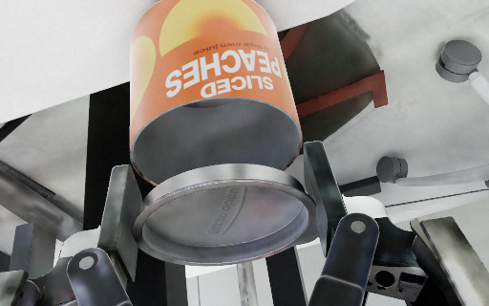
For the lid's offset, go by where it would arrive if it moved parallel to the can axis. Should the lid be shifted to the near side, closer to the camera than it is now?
Yes
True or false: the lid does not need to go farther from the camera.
True
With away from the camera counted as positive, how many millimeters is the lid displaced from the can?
9.0 mm
